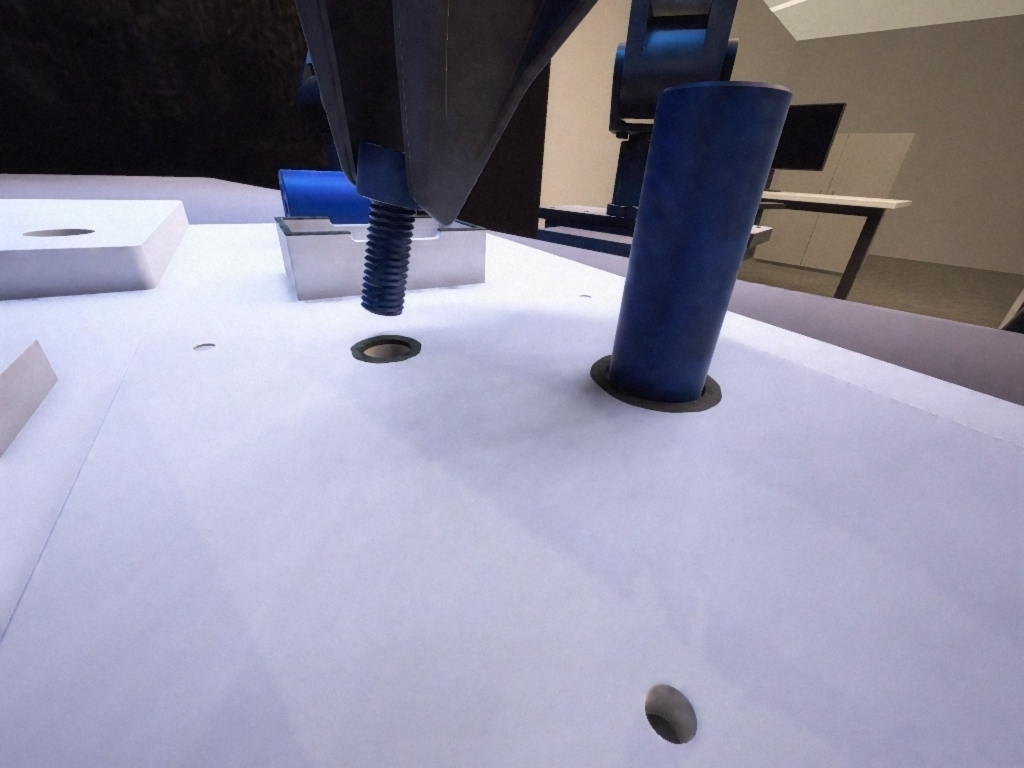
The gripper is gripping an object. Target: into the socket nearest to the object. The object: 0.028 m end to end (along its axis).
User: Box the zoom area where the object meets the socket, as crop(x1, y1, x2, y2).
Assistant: crop(230, 130, 490, 390)
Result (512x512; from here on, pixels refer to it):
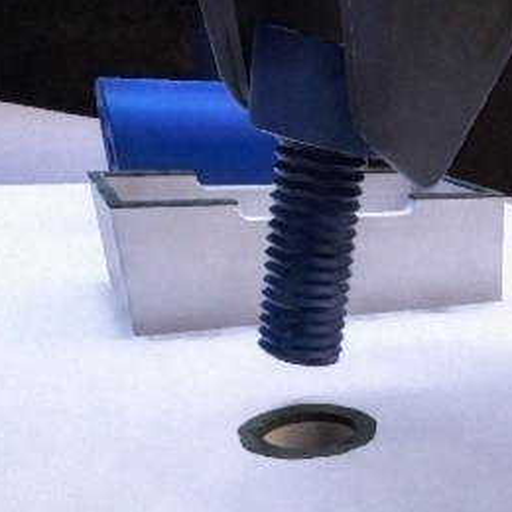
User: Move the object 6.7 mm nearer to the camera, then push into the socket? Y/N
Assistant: No. Tilt the object's top 11° to the left, pivoting on its leading end. Then make that move, and guide it straight in.
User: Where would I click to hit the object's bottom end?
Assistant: (299, 352)
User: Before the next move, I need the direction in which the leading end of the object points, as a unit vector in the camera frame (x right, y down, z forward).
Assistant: [-0.24, 0.87, 0.43]
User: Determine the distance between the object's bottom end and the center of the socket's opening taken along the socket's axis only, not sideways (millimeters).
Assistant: 5.5 mm
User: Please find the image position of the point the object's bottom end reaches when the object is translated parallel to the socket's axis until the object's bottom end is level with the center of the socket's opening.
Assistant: (305, 404)
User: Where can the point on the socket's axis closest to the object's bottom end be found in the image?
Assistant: (303, 375)
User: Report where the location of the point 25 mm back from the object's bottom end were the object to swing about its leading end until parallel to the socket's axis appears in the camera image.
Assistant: (271, 71)
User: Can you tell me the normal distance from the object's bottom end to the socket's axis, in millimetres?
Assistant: 6.7 mm
